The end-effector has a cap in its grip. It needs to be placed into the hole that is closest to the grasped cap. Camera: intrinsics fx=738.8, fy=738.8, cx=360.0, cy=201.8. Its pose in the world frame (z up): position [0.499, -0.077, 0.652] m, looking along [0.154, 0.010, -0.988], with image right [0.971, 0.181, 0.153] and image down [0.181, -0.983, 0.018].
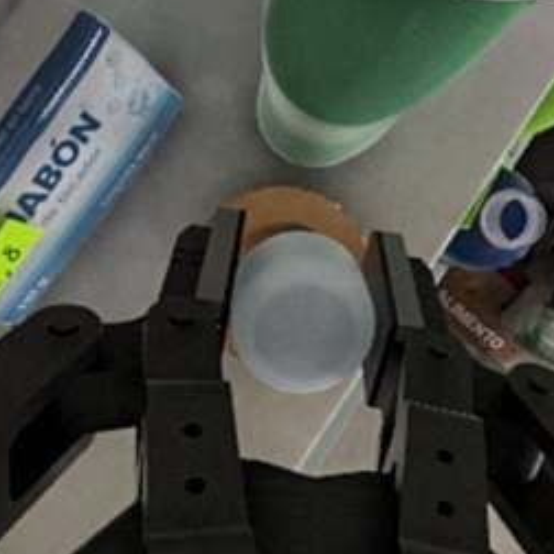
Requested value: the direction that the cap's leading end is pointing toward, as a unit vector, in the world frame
[-0.01, 0.20, -0.98]
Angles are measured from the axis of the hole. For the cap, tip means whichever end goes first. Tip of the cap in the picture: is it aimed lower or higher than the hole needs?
higher
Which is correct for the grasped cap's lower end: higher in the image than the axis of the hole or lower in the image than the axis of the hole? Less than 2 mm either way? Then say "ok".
ok
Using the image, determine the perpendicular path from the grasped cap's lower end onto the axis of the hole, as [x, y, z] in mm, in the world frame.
[-1.8, -0.8, 0.0]
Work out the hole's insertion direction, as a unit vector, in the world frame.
[0.00, 0.00, -1.00]
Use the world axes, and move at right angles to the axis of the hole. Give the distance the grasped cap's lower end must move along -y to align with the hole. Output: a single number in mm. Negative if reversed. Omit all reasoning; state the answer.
+0.8
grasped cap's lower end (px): (298, 294)
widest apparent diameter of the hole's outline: 113 px
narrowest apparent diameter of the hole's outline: 109 px
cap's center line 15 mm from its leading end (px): (301, 318)
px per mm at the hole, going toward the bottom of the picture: 3.6
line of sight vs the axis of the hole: 7°
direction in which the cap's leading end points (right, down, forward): [-0.13, -0.22, 0.97]
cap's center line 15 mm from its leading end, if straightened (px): (303, 304)
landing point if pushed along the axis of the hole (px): (289, 275)
